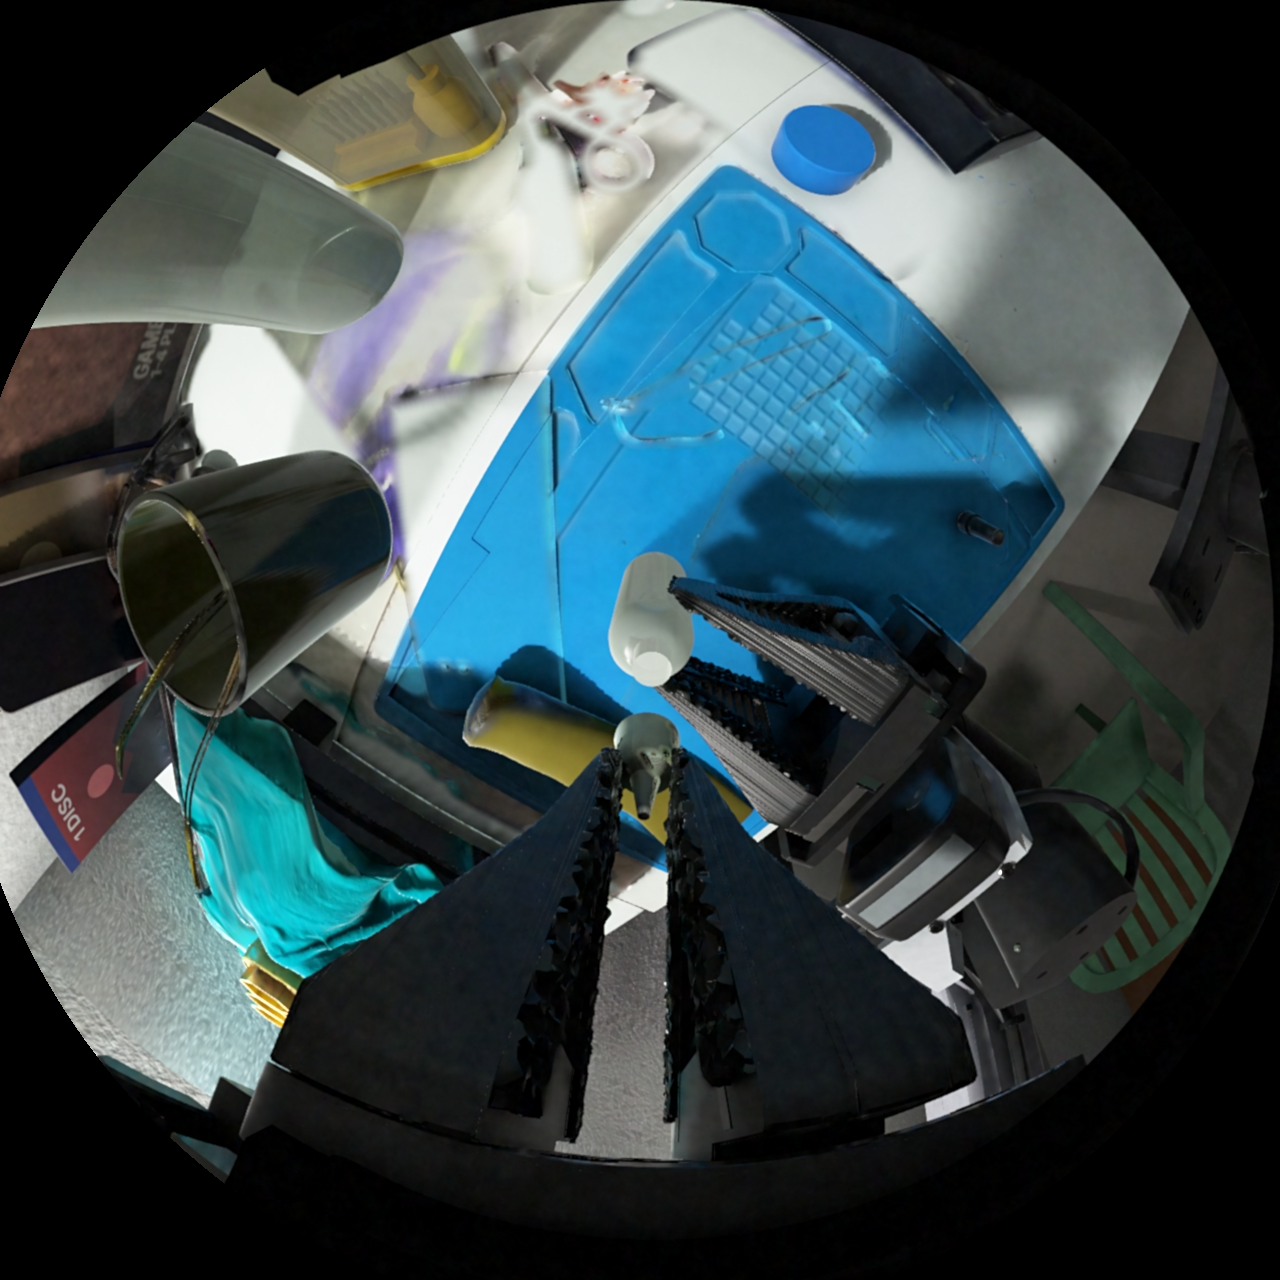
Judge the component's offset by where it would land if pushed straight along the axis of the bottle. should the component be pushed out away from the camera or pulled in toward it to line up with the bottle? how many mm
pulled in toward the camera, 2.9 mm
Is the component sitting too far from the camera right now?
Yes
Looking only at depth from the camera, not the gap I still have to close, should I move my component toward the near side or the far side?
Toward the near side.
